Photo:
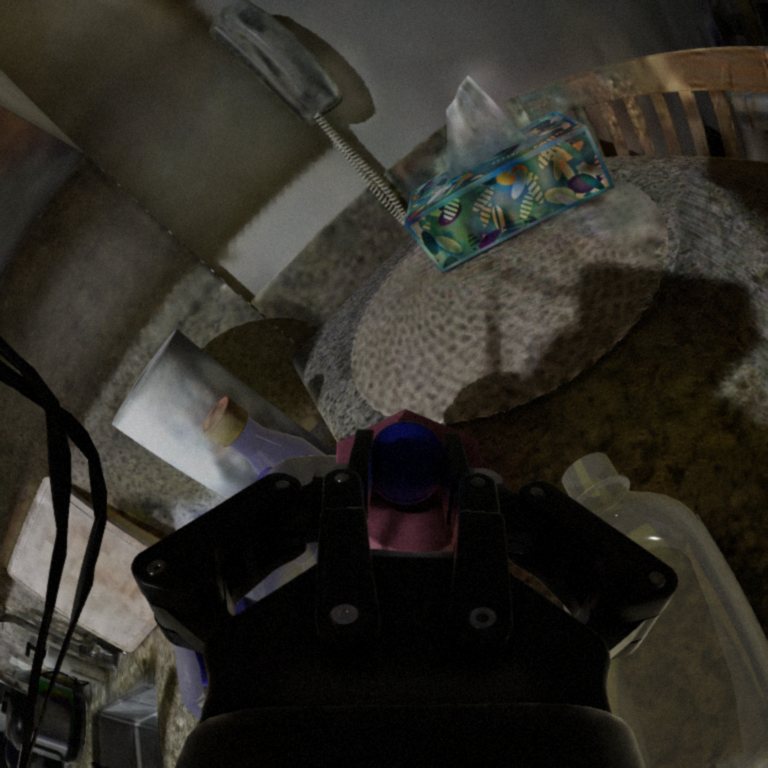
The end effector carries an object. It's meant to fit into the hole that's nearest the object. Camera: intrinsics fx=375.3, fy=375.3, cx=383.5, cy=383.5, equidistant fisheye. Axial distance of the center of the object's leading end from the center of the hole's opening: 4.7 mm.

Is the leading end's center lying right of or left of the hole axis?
left
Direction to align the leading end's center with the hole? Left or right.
right
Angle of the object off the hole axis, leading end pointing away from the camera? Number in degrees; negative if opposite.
2
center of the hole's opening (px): (412, 477)
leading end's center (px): (405, 472)
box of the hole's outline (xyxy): [373, 445, 450, 513]
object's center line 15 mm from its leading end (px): (407, 455)
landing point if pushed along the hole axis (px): (404, 477)
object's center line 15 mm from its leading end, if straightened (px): (408, 454)
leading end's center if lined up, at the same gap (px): (413, 472)
